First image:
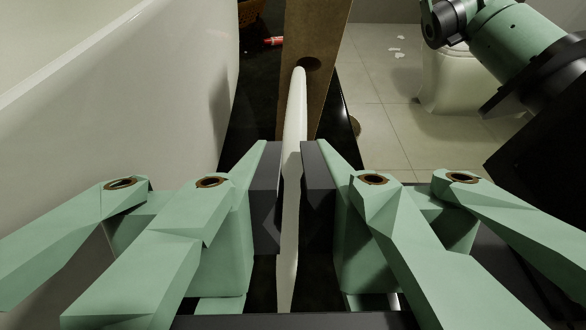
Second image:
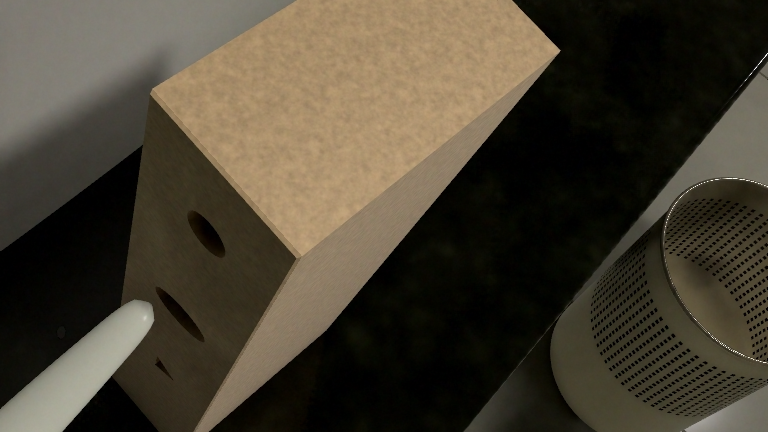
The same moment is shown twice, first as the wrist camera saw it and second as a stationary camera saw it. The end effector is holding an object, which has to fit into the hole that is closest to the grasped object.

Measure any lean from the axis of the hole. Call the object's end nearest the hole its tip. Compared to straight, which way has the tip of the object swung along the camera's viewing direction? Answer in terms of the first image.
Toward the camera
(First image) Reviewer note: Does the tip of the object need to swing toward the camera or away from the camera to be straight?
The tip needs to swing 28° away from the camera.
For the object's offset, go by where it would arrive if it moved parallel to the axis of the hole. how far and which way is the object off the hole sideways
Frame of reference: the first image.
5 mm left
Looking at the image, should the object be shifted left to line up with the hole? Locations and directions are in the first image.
No
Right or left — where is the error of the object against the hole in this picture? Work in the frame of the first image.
Left
